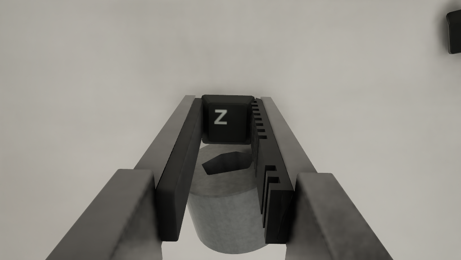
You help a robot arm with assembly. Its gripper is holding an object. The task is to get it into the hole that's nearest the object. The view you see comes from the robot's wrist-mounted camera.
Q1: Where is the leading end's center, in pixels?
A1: (227, 145)

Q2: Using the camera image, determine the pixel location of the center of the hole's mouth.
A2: (228, 161)

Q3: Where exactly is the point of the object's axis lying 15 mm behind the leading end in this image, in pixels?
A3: (227, 106)

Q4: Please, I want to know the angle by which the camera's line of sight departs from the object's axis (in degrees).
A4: 64 degrees

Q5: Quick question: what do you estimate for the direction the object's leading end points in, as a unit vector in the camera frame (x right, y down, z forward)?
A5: [-0.02, 0.92, 0.39]

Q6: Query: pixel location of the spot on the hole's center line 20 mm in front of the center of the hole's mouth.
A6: (215, 108)

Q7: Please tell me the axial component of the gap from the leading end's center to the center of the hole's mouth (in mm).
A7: 2.8 mm

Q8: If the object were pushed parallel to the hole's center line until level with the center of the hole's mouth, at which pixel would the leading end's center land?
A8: (228, 152)

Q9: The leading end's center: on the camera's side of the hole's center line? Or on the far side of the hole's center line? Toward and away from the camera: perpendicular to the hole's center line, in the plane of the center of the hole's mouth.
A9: Far side

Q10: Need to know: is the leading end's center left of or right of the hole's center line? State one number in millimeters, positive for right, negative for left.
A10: 0.9

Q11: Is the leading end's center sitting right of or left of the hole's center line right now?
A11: Right
